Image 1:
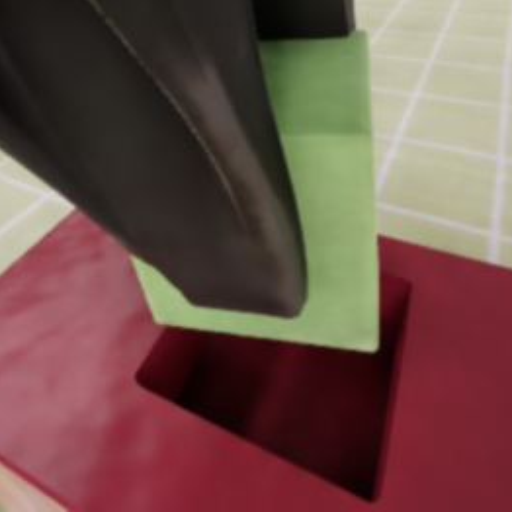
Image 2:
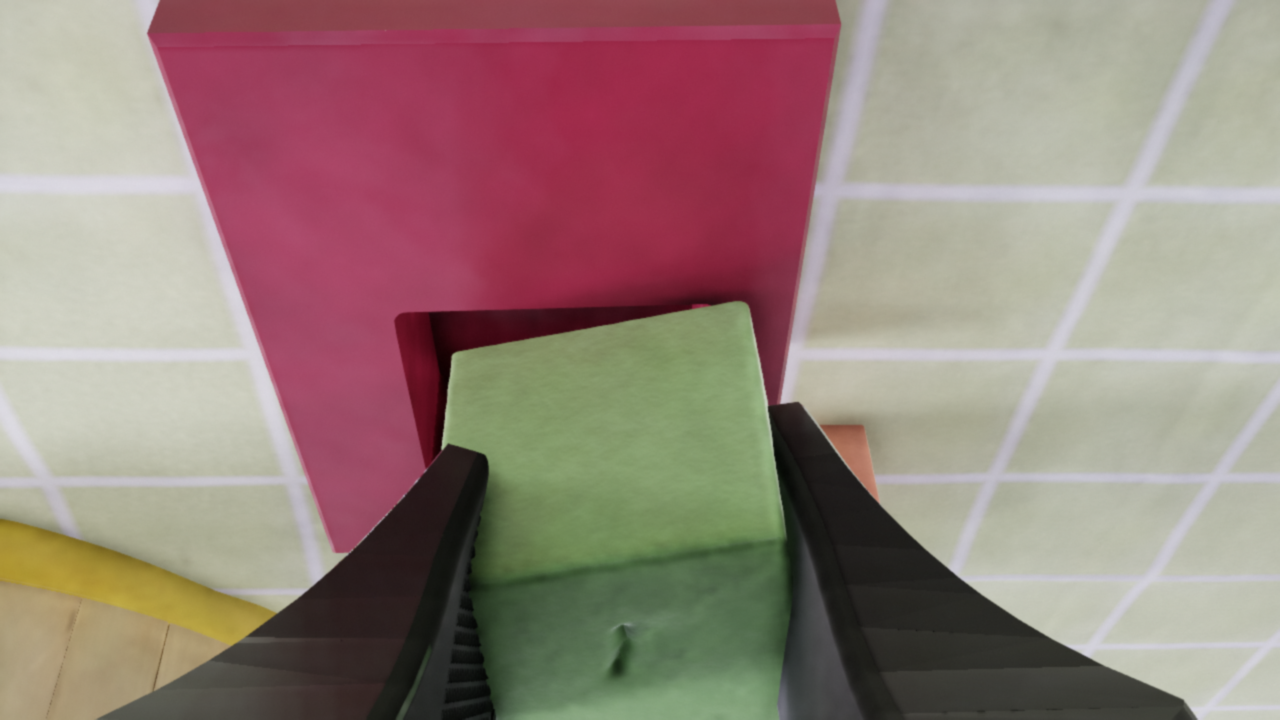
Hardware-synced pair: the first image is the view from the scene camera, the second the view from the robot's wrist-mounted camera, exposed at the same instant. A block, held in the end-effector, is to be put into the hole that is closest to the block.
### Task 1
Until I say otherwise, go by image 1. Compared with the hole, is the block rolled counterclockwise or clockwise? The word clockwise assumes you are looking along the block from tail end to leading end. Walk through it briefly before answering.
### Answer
Across its leading end, its midline runs from (183, 246) to (376, 260)
Matched to the hole, that would run from (191, 233) to (374, 276)
So it's rolled about 12° counterclockwise
Answer: counterclockwise
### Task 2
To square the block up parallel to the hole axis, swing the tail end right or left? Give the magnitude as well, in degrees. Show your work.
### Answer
Leading end at (273, 252)
10 mm back along its center line: (268, 209)
If it were straight, that would be at (273, 210)
The difference has a component of 5.3 px left
At about 5.98 px/mm, that's 5.3 / 5.98 = 0.9 mm
Its tail end leans asin(0.9 / 10) = 5° that way, so its leading end points right
Answer: right, 5°
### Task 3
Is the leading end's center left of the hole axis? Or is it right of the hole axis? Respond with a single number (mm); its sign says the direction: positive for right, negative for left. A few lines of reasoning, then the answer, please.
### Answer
Leading end at (273, 252), hole at (284, 326)
Gap along the axis ≈ 7.5 mm
Pushed straight in, it lands at (273, 280)
Its miss has a component of 11.4 px left
Scale that way ≈ 5.61 px/mm
Offset = 11.4 / 5.61 = 2.0 mm
Answer: -2.0
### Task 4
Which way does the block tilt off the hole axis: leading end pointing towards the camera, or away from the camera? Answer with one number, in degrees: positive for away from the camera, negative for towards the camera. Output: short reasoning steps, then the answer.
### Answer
If it were straight, the block would be seen about 44° from end-on
It's seen about 46° from end-on
Its tail end leans 46 - 44 = 2° away from the camera, so its leading end points towards the camera
Answer: -2
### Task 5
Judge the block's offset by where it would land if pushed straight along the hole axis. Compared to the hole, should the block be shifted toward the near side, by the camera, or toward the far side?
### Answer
Toward the near side, 10.0 mm.
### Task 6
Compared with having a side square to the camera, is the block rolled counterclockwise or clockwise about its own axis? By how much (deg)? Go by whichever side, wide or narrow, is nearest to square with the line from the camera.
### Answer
clockwise, 14°
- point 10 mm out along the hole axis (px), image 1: (285, 287)
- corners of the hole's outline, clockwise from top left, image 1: (232, 226), (419, 280), (378, 506), (127, 380)
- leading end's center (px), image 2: (627, 424)
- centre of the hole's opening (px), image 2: (559, 405)
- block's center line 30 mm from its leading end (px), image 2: (631, 633)
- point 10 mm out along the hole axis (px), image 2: (559, 467)
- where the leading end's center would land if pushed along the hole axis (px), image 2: (625, 377)
